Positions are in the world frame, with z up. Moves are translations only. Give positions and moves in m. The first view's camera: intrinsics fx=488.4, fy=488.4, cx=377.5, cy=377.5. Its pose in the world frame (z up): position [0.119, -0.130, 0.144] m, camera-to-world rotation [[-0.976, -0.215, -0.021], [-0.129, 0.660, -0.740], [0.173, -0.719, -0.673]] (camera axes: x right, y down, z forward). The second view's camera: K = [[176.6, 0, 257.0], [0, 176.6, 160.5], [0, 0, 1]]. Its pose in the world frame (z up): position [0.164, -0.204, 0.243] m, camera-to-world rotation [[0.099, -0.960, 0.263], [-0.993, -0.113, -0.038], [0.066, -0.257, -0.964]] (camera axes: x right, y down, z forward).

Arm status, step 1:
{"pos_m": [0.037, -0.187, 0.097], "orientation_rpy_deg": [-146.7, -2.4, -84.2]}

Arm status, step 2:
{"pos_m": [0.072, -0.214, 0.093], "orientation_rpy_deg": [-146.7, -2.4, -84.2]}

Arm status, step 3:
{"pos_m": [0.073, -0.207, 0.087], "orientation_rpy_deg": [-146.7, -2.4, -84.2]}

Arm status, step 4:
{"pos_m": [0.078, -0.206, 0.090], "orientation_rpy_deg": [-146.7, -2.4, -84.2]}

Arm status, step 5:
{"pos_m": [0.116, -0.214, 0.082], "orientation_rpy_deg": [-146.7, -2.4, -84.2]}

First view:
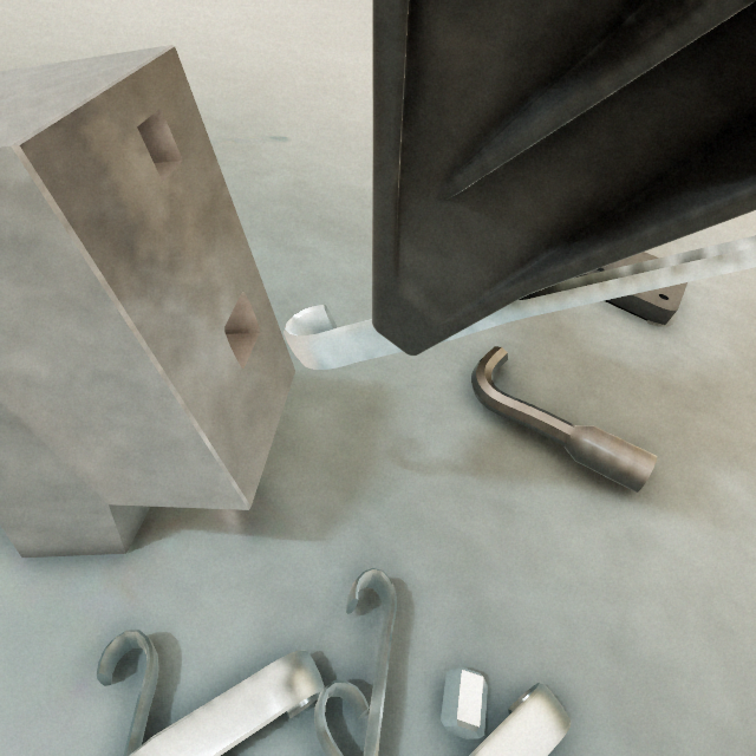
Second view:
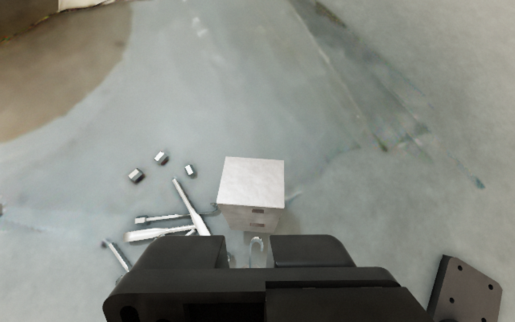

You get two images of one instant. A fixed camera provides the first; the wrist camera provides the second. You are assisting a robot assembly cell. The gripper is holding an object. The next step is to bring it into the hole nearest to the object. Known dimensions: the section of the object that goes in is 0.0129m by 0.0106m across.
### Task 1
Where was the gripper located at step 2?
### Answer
[0.072, -0.214, 0.093]
